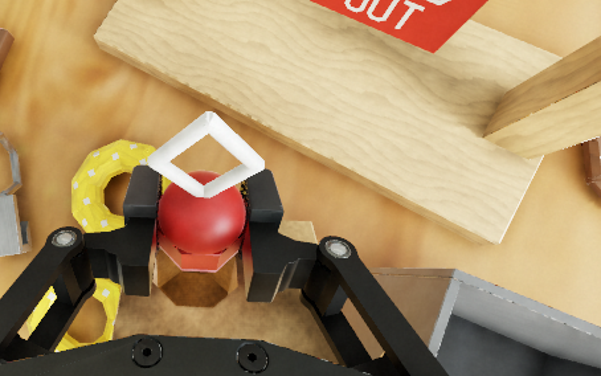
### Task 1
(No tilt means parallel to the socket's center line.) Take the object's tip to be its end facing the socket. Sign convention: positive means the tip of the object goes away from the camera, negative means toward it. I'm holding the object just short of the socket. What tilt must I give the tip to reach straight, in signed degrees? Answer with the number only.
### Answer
-16

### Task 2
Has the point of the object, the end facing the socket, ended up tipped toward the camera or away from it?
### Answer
Away from it

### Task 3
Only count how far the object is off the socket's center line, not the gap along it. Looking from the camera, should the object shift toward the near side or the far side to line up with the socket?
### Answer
Near side

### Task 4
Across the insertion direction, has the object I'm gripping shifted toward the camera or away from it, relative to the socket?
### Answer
It has shifted away from the camera.
